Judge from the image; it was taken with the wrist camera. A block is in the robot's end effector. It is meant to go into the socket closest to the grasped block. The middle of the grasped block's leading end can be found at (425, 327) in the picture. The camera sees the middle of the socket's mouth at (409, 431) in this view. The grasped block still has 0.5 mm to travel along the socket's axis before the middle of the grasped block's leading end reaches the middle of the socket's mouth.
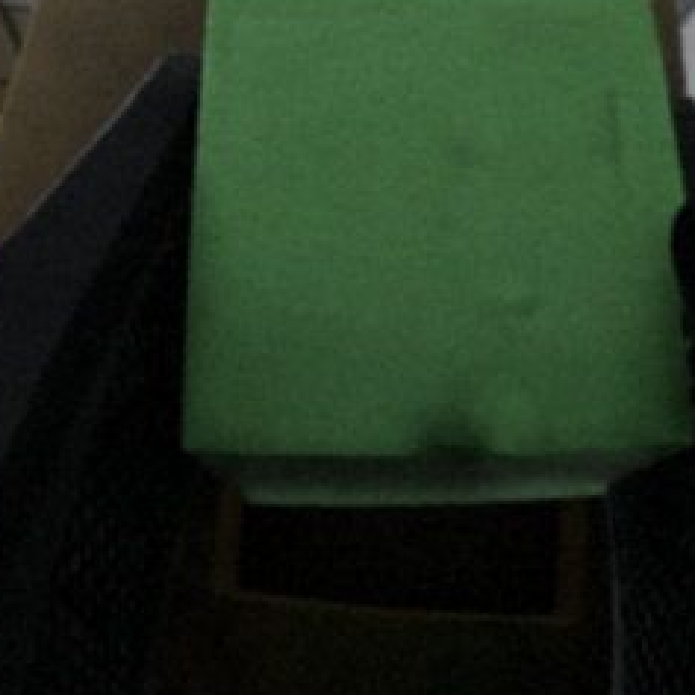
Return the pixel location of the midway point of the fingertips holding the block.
(437, 168)

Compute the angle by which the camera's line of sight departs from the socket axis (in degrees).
8°

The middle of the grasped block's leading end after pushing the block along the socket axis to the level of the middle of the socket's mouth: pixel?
(424, 329)

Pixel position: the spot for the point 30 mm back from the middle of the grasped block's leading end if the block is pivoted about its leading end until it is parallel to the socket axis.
(441, 218)

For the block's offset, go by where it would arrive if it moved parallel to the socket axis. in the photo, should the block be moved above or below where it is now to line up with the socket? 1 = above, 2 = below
2

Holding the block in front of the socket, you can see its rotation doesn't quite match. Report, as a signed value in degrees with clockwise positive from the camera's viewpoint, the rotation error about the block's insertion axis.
-6 degrees

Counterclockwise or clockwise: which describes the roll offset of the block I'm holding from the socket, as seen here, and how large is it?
Counterclockwise, 6°.

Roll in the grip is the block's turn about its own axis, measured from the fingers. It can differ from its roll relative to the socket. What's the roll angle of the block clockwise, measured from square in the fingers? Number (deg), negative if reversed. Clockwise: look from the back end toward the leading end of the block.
-6
